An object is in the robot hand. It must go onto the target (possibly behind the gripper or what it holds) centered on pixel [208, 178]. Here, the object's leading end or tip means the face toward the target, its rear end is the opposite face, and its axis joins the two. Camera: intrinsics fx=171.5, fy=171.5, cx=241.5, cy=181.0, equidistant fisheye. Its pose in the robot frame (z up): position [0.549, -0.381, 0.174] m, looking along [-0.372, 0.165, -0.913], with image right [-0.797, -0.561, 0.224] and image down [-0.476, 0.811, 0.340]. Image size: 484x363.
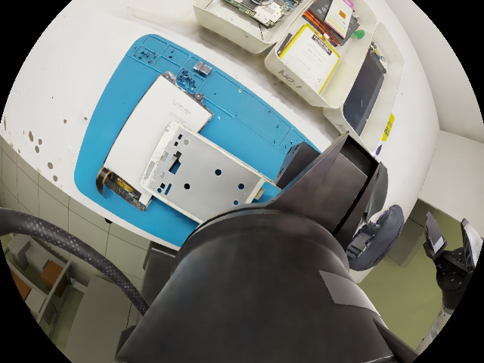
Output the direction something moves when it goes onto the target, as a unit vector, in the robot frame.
[0.00, 0.00, -1.00]

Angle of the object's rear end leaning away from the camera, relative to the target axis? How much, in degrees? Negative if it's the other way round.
-8

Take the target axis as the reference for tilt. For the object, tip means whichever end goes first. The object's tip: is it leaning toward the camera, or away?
away

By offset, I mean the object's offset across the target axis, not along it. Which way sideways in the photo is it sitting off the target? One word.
right

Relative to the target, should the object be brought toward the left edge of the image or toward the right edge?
It should be brought toward the left edge.

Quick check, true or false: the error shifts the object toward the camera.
False

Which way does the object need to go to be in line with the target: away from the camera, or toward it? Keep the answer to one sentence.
It needs to go toward the camera.

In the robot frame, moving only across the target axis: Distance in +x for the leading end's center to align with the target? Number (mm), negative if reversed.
10.4

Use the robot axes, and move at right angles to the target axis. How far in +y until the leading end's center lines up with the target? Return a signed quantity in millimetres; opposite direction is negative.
-1.1

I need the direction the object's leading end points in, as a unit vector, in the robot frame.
[-0.18, 0.04, -0.98]

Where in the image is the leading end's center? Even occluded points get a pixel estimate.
(217, 191)

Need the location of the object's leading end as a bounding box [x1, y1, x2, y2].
[139, 118, 297, 250]

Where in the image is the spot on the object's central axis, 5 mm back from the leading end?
(217, 192)

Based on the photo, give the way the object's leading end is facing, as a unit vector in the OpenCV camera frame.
[-0.10, -0.22, 0.97]

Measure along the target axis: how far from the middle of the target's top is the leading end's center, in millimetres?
Hard to tell from this far: roughly 5 to 24 mm. A closer look would help.

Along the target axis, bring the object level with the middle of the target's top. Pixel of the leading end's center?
(216, 183)

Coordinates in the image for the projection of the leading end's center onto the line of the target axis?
(209, 185)
